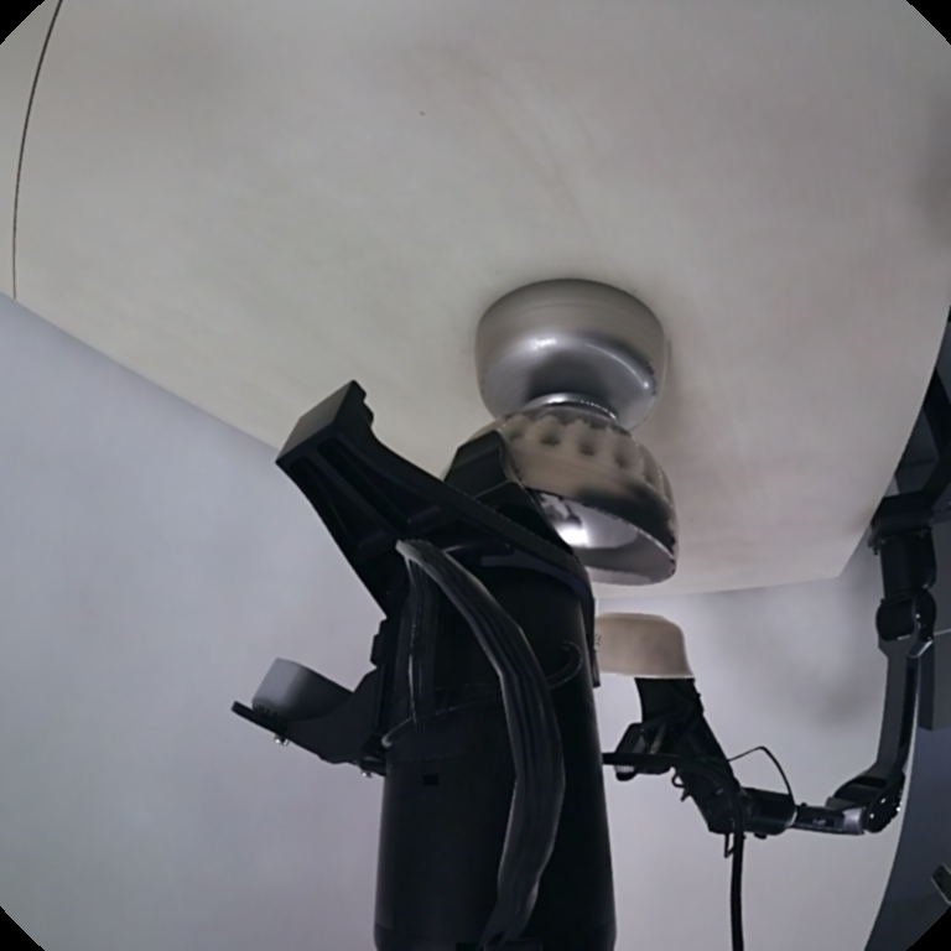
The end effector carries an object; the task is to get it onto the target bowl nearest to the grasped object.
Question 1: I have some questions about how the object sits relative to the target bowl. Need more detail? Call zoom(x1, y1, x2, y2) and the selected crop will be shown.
zoom(430, 330, 690, 590)
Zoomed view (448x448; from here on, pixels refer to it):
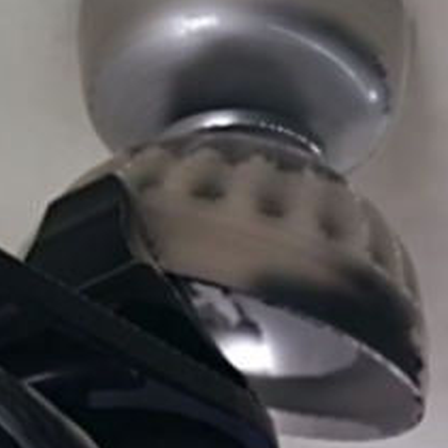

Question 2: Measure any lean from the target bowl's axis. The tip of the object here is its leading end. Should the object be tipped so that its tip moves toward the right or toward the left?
Its tip should move toward the left.

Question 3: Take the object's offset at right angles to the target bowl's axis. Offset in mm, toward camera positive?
17 mm

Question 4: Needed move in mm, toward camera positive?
-17 mm

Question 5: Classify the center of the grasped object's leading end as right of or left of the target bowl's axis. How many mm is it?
8 mm right
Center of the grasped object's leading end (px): (260, 189)
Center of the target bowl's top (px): (240, 172)
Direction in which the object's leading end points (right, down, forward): [0.35, -0.87, 0.36]
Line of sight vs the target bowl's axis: 59 degrees
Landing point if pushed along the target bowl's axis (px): (261, 148)
